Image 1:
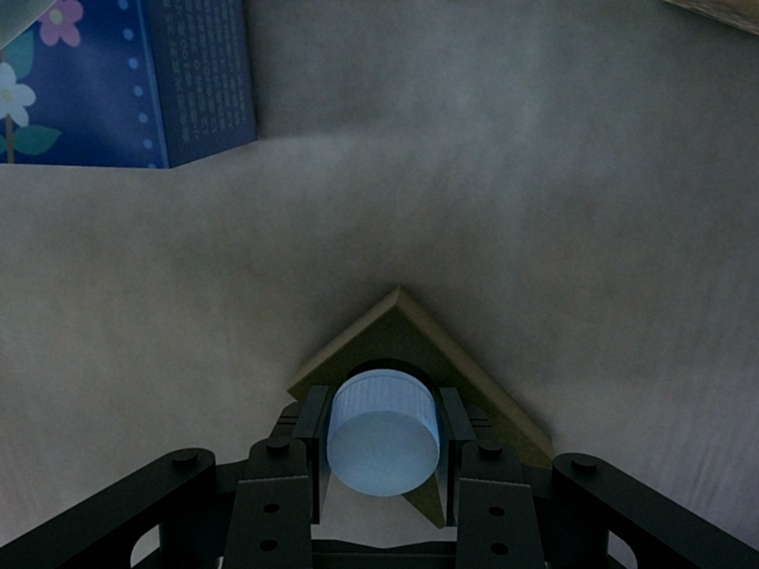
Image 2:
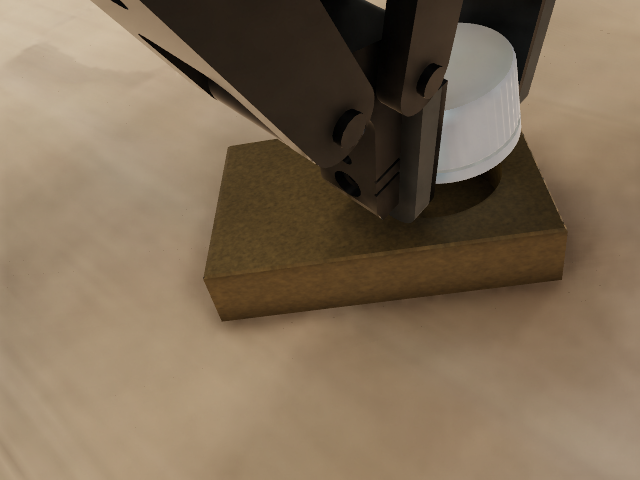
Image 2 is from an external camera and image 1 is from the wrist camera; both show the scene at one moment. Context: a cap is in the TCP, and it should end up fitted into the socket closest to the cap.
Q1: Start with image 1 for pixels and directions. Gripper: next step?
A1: Tilt the cap's back end 8° left, pivoting on its leading end. Move the cap 1 mm right and 5 mm to the far side. Then slide it straight in.
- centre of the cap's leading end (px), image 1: (383, 412)
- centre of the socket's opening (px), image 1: (390, 401)
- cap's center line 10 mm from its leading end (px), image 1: (383, 435)
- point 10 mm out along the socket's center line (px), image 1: (385, 422)
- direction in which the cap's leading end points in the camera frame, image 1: [0.01, -0.41, 0.91]
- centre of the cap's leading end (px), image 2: (446, 133)
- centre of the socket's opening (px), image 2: (429, 171)
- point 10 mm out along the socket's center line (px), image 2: (427, 136)
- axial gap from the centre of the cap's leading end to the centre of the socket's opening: 12 mm
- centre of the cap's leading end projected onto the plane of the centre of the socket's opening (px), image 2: (449, 178)
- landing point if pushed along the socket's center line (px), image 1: (389, 388)
